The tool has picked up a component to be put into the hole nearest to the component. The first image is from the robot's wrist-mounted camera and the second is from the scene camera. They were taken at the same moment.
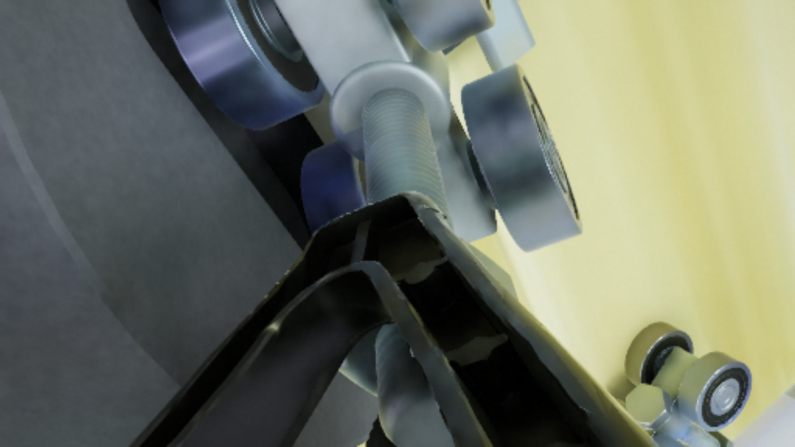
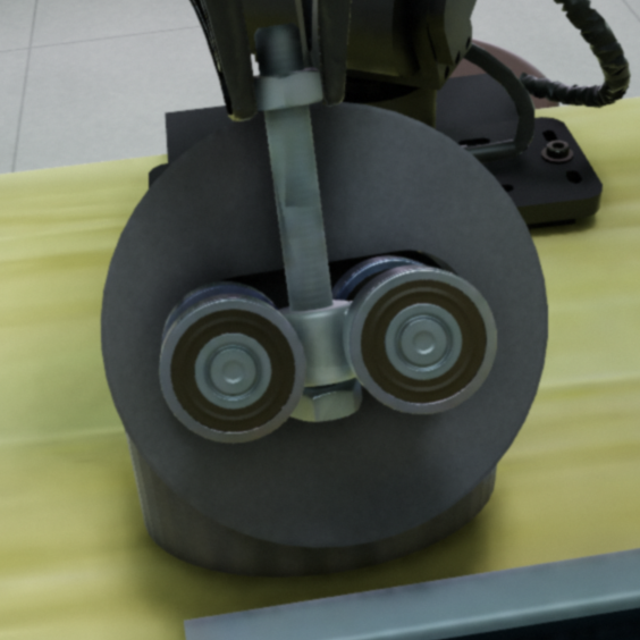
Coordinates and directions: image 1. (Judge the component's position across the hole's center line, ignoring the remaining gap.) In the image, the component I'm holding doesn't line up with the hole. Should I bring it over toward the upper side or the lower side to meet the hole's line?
upper
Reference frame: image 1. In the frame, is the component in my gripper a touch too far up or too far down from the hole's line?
down
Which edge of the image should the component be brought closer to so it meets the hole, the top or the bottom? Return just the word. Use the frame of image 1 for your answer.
top
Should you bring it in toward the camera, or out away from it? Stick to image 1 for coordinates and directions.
In toward the camera
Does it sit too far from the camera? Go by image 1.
Yes.
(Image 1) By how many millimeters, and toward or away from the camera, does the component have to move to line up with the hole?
2 mm toward the camera.
